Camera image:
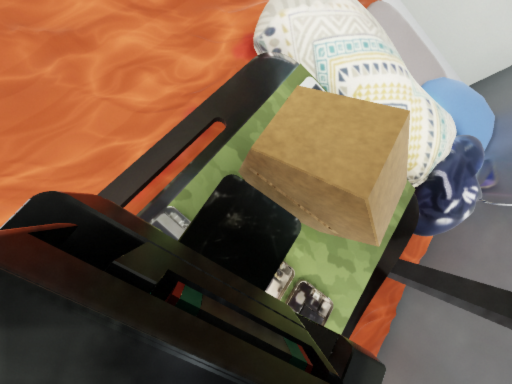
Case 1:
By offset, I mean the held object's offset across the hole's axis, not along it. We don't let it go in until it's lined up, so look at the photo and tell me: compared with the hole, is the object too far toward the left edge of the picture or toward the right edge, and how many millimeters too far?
Toward the left edge, 19.5 mm

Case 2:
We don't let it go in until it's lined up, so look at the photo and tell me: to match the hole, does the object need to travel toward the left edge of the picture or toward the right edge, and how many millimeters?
Toward the right edge, 19.5 mm

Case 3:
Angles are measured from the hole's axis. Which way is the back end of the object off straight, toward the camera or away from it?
Away from the camera, by 4°.
